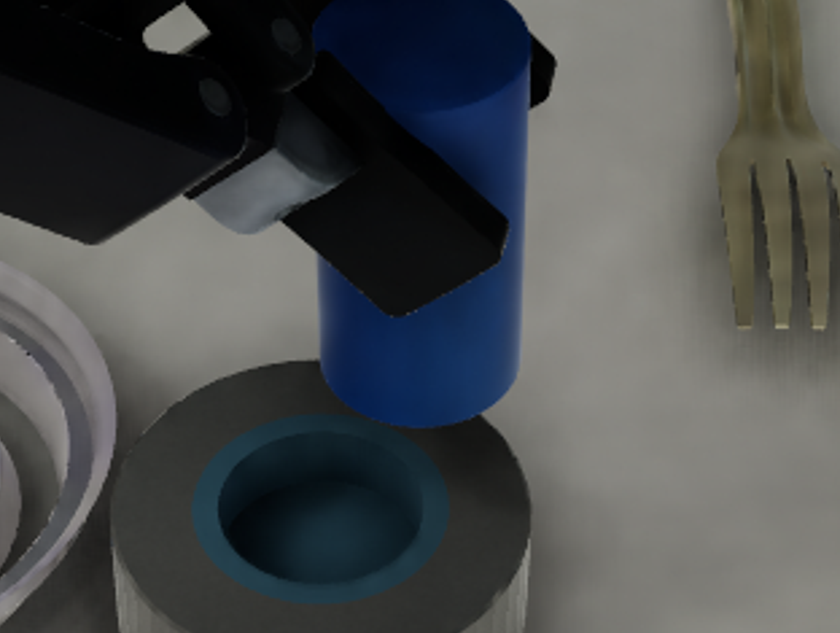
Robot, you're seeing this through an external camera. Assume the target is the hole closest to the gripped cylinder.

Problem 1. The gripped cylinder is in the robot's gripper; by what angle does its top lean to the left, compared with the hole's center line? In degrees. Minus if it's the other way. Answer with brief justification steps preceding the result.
Bottom at (420, 357)
50 mm back along its center line: (423, 93)
If it were straight, that would be at (426, 96)
The difference has a component of 3.4 px to the left
At about 7.38 px/mm, that's 3.4 / 7.38 = 0.5 mm
Its top leans asin(0.5 / 50) = 1° that way, so its bottom points to the right
Final answer: 1

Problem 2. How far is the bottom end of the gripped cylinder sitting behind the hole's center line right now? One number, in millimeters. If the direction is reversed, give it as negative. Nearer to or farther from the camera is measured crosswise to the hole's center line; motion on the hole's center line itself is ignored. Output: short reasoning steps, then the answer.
Bottom at (420, 357), hole at (320, 506)
Gap along the axis ≈ 16.0 mm
Pushed straight in, it lands at (418, 431)
Its miss has a component of 75.0 px away from the viewer
Scale that way ≈ 4.89 px/mm
Offset = 75.0 / 4.89 = 15.3 mm
Final answer: 15.3
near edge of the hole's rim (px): (318, 584)
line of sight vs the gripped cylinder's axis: 45 degrees
